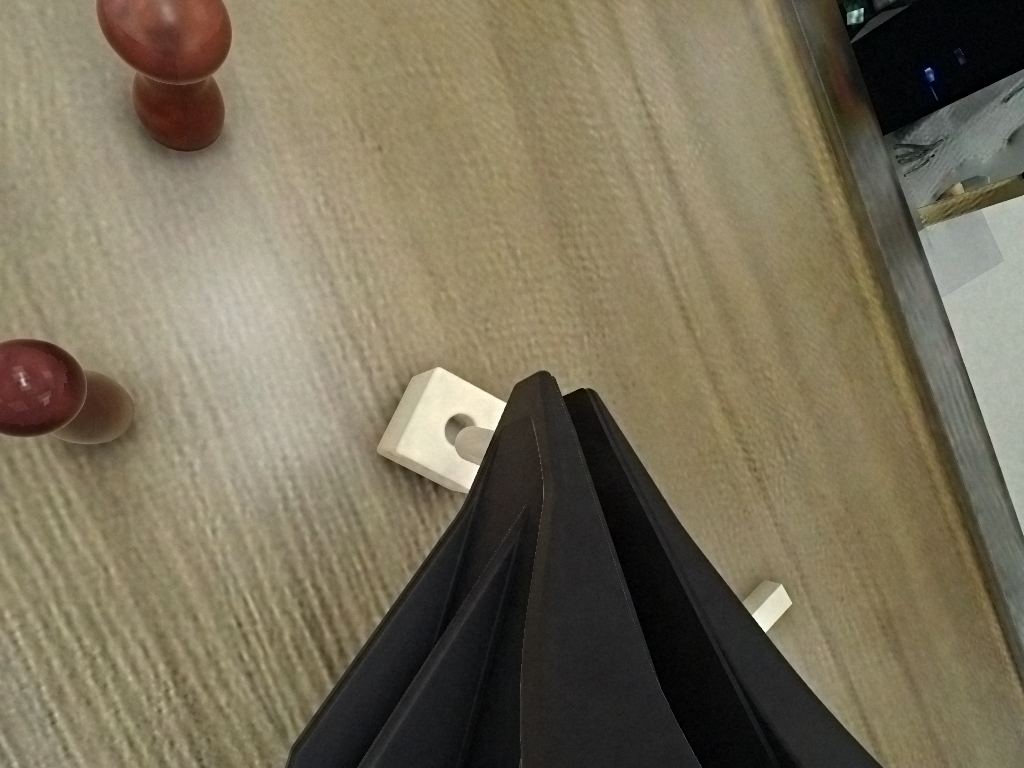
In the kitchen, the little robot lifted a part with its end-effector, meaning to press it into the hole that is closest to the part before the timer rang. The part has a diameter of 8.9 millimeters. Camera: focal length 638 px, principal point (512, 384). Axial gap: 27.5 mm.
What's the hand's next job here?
Tilt the part's rear end 5.6° up in the image and 2.5° away from the camera, pivoting on its leading end. Move the part 3.6 mm up in the image and 7.1 mm away from the camera. Then push it straight in.
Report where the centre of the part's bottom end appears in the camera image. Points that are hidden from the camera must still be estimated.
(471, 443)
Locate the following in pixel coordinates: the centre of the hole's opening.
(461, 430)
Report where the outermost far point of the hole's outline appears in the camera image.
(477, 429)
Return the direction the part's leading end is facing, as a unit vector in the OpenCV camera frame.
[-0.36, -0.01, 0.93]
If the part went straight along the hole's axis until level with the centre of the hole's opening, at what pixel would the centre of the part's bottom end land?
(439, 444)
